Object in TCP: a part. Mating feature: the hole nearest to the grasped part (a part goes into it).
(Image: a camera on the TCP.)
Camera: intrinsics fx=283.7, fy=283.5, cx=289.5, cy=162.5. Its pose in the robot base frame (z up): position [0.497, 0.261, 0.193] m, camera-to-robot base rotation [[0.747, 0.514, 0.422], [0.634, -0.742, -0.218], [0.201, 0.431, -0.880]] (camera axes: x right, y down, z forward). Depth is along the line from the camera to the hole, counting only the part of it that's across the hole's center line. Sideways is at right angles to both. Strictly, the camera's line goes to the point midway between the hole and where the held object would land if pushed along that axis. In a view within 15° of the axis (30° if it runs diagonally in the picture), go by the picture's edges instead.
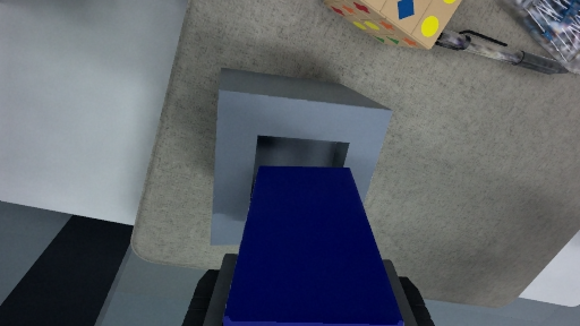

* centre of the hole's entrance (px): [297, 181]
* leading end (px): [302, 203]
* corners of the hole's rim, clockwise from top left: [257, 134], [350, 142], [330, 218], [247, 218]
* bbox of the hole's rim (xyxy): [247, 134, 350, 218]
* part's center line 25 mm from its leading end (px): [304, 237]
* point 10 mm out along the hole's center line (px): [301, 190]
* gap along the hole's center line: 12 mm
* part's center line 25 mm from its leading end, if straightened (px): [316, 234]
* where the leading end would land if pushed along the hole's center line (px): [297, 190]

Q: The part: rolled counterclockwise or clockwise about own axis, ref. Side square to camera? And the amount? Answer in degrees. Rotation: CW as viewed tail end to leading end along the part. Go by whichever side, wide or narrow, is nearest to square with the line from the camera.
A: 4° clockwise

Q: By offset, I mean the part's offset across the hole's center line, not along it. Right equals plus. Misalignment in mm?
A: -2 mm

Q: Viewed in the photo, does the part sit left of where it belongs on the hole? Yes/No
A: Yes

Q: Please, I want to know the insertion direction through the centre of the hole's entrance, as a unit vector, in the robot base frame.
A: [0.00, 0.00, -1.00]

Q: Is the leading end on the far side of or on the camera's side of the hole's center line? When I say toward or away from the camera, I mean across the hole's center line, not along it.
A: far side

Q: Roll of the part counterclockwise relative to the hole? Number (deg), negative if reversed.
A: 9

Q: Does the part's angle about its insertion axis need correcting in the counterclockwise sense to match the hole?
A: No.

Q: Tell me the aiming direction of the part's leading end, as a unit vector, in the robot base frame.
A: [0.14, 0.17, -0.98]

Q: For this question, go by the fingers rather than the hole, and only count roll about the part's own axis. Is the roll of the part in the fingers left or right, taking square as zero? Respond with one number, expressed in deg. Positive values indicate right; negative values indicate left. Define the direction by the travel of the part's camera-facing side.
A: -1

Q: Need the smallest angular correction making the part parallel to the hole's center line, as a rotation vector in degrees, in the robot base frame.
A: [-10, 8, 0]

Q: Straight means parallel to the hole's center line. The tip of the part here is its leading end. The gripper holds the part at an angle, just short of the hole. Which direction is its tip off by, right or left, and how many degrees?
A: Right, 12 degrees

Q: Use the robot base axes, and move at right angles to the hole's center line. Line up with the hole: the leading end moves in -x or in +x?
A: -x

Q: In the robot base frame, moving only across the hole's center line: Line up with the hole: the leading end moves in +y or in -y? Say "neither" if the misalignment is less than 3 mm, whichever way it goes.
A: +y
